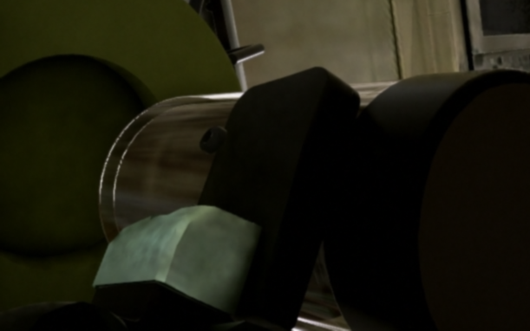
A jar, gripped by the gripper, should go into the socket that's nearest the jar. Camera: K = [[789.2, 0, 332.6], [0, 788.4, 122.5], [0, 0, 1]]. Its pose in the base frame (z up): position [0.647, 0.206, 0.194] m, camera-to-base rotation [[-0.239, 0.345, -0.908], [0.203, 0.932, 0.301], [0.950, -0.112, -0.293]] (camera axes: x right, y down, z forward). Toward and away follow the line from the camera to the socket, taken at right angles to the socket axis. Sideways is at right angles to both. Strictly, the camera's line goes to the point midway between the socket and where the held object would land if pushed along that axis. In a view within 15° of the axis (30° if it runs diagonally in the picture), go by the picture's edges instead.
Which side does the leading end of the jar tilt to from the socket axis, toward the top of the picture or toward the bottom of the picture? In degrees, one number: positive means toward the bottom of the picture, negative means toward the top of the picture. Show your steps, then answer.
Leading end at (186, 192)
50 mm back along its center line: (328, 208)
If it were straight, that would be at (313, 248)
The difference has a component of 43.0 px toward the top of the picture
At about 5.67 px/mm, that's 43.0 / 5.67 = 7.6 mm
Its tail end leans asin(7.6 / 50) = 9° that way, so its leading end points toward the bottom of the picture
Final answer: 9

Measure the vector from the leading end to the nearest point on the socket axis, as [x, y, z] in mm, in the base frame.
[14.7, -12.4, -11.6]

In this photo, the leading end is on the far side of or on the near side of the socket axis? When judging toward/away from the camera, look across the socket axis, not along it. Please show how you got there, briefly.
Leading end at (186, 192), socket at (72, 163)
Gap along the axis ≈ 13.0 mm
Pushed straight in, it lands at (162, 182)
Its miss has a component of 88.6 px to the far side
Scale that way ≈ 4.04 px/mm
Offset = 88.6 / 4.04 = 21.9 mm
Final answer: Far side

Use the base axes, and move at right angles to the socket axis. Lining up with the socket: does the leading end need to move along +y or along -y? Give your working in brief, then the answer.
Move toward the bottom of the picture ≈ 4.8 mm, along [0.56, 0.70, -0.45]
Move to the far side ≈ -21.9 mm, along [-0.55, 0.72, 0.43]
y: 4.8 × 0.7 + -21.9 × 0.72 = -12.4 mm
Final answer: -y

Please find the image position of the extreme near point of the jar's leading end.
(104, 154)

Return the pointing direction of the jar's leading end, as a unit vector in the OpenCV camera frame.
[-0.65, 0.01, 0.76]

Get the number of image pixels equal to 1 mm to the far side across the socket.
4.3

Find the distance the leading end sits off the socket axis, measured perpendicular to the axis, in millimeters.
22.5 mm
